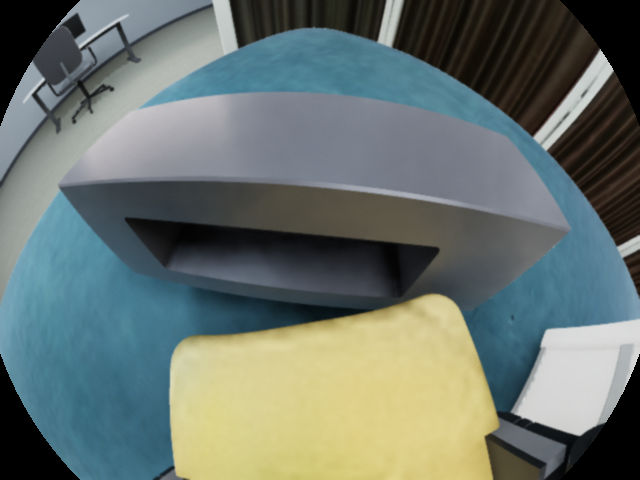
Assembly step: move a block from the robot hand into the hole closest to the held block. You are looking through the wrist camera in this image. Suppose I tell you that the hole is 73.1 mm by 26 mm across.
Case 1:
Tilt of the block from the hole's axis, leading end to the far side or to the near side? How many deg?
7.0° to the far side
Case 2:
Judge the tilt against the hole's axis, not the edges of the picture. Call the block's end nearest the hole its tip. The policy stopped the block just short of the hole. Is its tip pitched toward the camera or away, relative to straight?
Its tip is pitched away from the camera.
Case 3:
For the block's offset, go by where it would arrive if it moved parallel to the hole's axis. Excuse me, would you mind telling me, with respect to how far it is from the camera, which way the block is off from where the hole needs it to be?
Too far from the camera
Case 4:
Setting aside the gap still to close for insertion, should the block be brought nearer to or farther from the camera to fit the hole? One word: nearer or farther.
nearer
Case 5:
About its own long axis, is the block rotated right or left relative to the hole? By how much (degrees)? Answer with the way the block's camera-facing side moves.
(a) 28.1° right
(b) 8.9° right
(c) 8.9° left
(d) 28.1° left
c
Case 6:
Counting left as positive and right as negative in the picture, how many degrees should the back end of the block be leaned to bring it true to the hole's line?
13.5°
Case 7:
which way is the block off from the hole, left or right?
right
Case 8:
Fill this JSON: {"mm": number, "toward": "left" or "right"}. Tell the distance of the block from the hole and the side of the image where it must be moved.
{"mm": 14.1, "toward": "left"}
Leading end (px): (311, 334)
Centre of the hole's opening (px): (264, 263)
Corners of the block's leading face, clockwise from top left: (180, 334), (438, 286), (414, 321), (223, 356)
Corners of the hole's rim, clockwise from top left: (122, 217), (442, 247), (400, 298), (166, 269)
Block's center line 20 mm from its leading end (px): (323, 407)
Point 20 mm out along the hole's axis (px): (246, 349)
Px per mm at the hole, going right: 4.3
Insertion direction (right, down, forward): [0.09, -0.81, 0.58]
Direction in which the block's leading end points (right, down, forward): [-0.16, -0.75, 0.64]
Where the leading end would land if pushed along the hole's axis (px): (315, 295)
